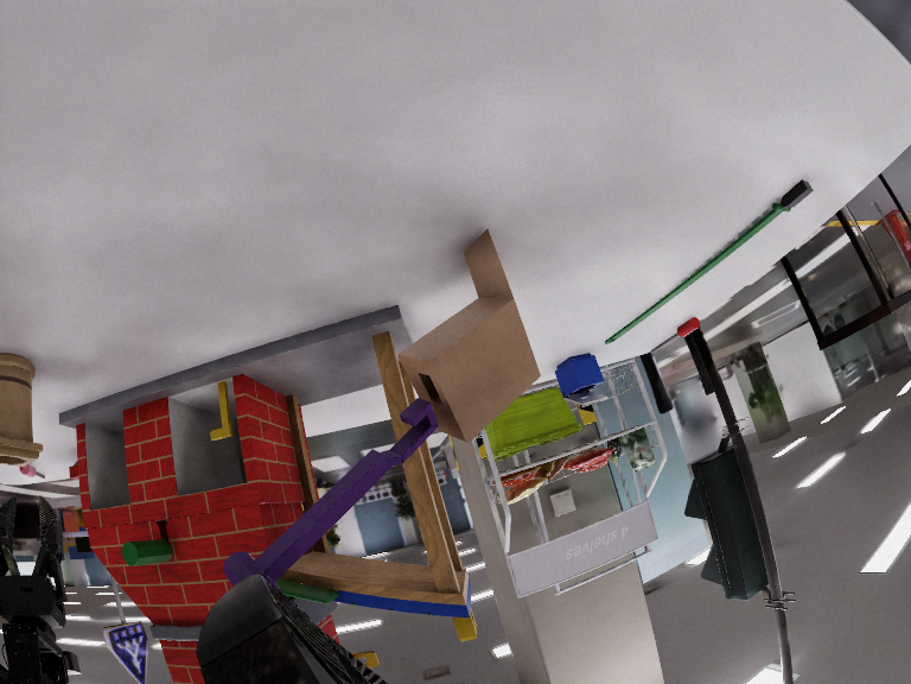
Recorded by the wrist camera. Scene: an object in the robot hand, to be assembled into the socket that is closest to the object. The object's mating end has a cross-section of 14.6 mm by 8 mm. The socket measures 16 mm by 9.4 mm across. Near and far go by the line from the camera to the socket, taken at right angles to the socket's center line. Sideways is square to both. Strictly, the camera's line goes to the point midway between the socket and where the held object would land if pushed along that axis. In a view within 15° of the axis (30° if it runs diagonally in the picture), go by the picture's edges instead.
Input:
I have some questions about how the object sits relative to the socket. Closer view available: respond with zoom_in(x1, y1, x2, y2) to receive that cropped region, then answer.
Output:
zoom_in(300, 370, 470, 540)
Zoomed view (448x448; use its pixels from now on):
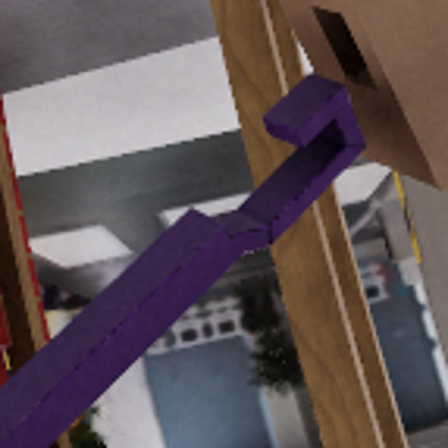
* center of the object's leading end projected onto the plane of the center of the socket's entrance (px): (369, 85)
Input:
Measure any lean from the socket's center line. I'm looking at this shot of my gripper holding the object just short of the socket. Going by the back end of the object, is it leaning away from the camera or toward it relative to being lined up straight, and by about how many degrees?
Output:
Toward the camera, 6°
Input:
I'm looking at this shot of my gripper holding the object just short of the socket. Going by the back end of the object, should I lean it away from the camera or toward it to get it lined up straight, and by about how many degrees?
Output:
Away from the camera, 6°
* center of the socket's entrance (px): (344, 48)
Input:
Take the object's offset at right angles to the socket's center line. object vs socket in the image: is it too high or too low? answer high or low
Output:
low
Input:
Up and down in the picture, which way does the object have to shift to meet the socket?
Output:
Up
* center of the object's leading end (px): (339, 109)
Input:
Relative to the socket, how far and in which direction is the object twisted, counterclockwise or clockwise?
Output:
It's twisted 11° clockwise.
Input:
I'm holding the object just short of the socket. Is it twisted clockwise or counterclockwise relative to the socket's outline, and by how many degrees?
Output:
Clockwise, 11 degrees.
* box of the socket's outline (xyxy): [310, 5, 379, 91]
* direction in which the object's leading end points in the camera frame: [0.60, -0.55, 0.59]
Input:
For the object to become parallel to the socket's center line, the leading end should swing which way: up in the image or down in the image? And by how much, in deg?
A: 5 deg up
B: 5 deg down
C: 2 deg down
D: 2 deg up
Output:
B
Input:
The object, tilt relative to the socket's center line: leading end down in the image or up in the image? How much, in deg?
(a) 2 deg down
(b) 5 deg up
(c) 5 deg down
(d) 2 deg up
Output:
b
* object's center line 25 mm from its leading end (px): (238, 208)
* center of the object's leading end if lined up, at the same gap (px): (314, 72)
